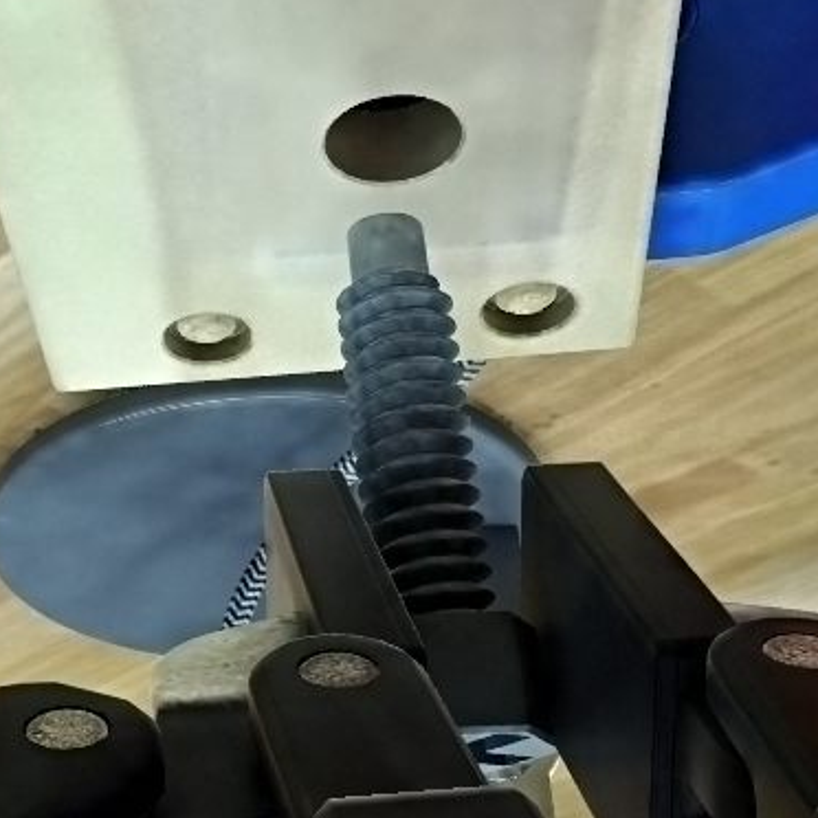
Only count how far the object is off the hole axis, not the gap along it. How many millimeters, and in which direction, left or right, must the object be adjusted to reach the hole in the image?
1.9 mm, right
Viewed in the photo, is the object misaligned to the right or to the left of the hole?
Left
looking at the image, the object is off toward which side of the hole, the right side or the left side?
the left side
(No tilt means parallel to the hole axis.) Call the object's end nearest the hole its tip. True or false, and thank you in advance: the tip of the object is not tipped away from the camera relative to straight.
True
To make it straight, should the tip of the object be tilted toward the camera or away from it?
The tip should be tilted 10° away from the camera.
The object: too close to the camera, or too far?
Too close
